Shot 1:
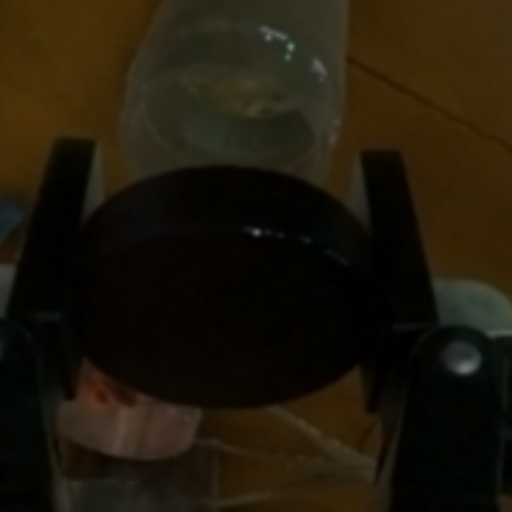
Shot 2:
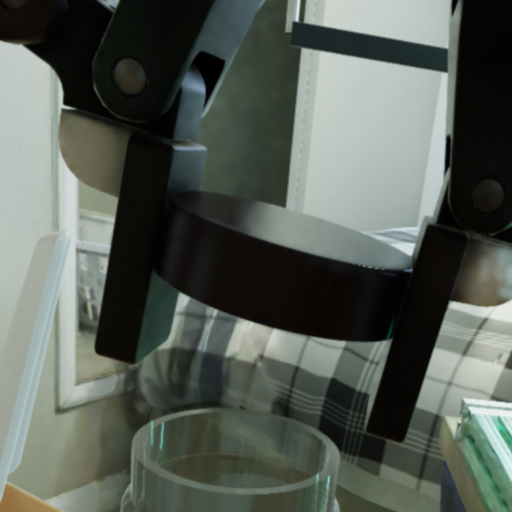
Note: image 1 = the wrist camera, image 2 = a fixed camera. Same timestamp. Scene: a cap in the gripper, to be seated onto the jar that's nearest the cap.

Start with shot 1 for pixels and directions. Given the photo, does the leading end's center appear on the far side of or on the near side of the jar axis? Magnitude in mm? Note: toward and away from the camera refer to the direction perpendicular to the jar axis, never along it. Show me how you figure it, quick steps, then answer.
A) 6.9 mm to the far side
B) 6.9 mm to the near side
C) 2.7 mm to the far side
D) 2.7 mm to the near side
Shot 1: leading end at [224, 270], jar at [222, 151]
Shot 2: leading end at [281, 295], jar at [239, 446]
Let g be the gap along the axis, d the offset away from shot 1's camera, and s the offset to the right in shot 1
s ≈ 4.5 mm
In shot 1 it looks 17.5 mm out along the axis: 0.67 g + 0.74 d - 0.02 s = 17.5
In shot 2 it looks 27.1 mm out along the axis: 0.91 g - 0.39 d - 0.12 s = 27.1
Solving: g = 29.2 mm, d = -2.7 mm
Answer: D

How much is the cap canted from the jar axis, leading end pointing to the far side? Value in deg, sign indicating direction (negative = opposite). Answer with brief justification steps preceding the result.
If it were straight, the cap would be seen about 51° from end-on
It's seen about 50° from end-on
Its tail end leans 51 - 50 = 1° to the near side, so its leading end points to the far side
Answer: +1

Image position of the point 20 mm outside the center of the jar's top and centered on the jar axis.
[202, 232]

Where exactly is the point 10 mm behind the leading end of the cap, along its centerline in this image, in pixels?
[222, 323]

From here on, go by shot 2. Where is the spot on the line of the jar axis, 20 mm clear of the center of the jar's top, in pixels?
[247, 344]

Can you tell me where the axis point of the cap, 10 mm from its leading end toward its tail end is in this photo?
[294, 239]

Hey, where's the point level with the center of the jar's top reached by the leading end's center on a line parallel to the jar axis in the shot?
[266, 445]

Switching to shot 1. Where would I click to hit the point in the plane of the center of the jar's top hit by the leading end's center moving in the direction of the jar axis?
[250, 146]

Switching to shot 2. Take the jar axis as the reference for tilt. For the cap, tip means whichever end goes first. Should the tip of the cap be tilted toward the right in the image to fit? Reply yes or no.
yes

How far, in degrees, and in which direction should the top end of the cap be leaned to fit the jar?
8° to the left
